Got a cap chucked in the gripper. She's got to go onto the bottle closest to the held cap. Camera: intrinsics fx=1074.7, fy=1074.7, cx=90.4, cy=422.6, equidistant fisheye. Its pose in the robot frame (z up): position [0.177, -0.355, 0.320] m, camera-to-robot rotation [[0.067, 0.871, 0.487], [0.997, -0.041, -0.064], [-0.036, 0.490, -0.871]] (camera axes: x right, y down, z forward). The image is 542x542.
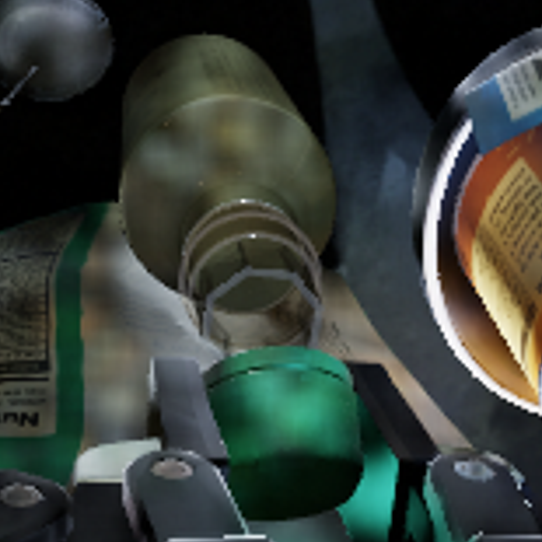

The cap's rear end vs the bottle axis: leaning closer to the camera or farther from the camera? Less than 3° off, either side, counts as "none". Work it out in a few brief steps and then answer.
If it were straight, the cap would be seen about 28° from end-on
It's seen about 60° from end-on
Its rear end leans 60 - 28 = 32° farther from the camera, so its leading end points closer to the camera
=> farther
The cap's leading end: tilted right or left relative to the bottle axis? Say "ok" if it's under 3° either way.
right
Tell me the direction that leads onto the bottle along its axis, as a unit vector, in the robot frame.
[0.00, 0.00, -1.00]
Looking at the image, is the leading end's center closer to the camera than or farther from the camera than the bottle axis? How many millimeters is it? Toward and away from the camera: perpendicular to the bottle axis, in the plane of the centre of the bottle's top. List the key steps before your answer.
Leading end at (272, 388), bottle at (262, 324)
Gap along the axis ≈ 11.6 mm
Pushed straight on, it lands at (264, 356)
Its miss has a component of 31.2 px farther from the camera
Scale that way ≈ 5.49 px/mm
Offset = 31.2 / 5.49 = 5.7 mm
=> farther, 5.7 mm
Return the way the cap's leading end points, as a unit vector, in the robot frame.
[-0.53, 0.00, -0.85]
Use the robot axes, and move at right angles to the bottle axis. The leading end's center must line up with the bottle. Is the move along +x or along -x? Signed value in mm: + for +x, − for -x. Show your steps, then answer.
Move right ≈ 0.9 mm, along [-0.23, 0.97, 0.00]
Move farther from the camera ≈ -5.7 mm, along [0.97, 0.23, 0.00]
x: 0.9 × -0.23 + -5.7 × 0.97 = -5.7 mm
=> -5.7
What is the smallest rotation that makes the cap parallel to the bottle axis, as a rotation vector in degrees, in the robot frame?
[0, -32, 0]
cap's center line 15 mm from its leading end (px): (280, 475)
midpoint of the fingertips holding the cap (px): (262, 413)
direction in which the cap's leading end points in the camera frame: [0.00, -0.88, 0.48]
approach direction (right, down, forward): [0.04, -0.49, 0.87]
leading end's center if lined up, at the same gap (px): (270, 355)
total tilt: 32°
